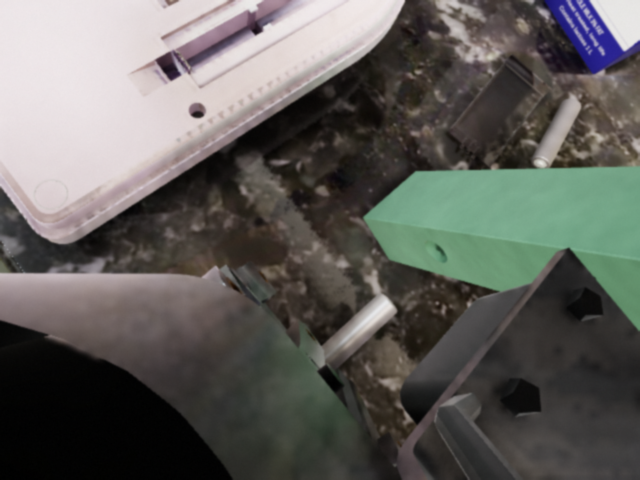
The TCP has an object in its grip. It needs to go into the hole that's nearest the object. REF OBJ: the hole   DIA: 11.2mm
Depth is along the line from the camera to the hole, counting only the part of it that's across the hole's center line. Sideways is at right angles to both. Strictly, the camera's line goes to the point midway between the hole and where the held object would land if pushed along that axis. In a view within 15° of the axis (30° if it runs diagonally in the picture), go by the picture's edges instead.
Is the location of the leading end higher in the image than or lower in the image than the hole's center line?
lower

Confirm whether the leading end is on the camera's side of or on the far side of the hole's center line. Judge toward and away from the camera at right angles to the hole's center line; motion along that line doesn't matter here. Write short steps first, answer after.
Leading end at (389, 301), hole at (435, 251)
Gap along the axis ≈ 24.1 mm
Pushed straight in, it lands at (429, 262)
Its miss has a component of 12.1 px away from the camera
Scale that way ≈ 1.04 px/mm
Offset = 12.1 / 1.04 = 11.6 mm
So: far side

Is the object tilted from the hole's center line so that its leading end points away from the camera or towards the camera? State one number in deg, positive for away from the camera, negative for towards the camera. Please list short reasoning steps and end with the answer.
If it were straight, the object would be seen about 73° from end-on
It's seen about 82° from end-on
Its tail end leans 82 - 73 = 9° away from the camera, so its leading end points towards the camera
So: -9
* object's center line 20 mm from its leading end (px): (352, 335)
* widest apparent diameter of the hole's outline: 29 px
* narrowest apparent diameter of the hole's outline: 12 px
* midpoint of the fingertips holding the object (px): (307, 375)
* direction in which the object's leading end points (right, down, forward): [0.75, -0.66, 0.12]
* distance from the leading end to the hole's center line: 11.8 mm
